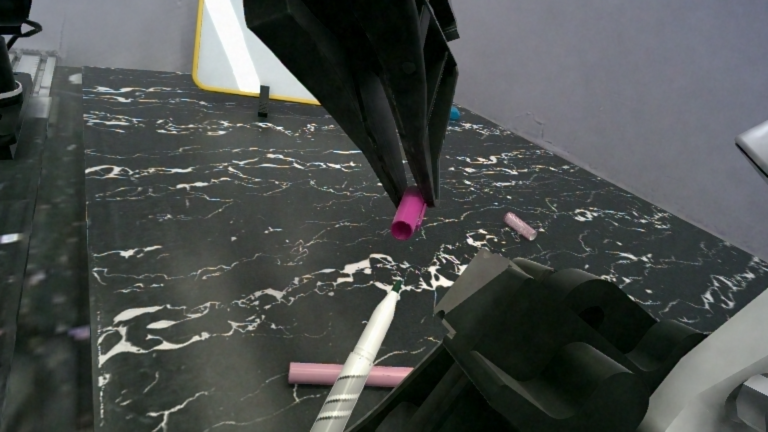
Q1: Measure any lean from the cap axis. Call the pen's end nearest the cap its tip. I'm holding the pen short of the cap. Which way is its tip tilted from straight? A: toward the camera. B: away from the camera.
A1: A
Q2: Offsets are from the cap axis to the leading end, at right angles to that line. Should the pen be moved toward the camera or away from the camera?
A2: toward the camera
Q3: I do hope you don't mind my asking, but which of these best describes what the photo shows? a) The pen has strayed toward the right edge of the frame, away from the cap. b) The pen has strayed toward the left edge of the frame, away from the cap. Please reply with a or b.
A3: a
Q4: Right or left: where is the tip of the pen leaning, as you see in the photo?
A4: right
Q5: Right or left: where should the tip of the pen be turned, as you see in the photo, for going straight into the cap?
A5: left
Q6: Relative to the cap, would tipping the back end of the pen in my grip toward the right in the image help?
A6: Yes
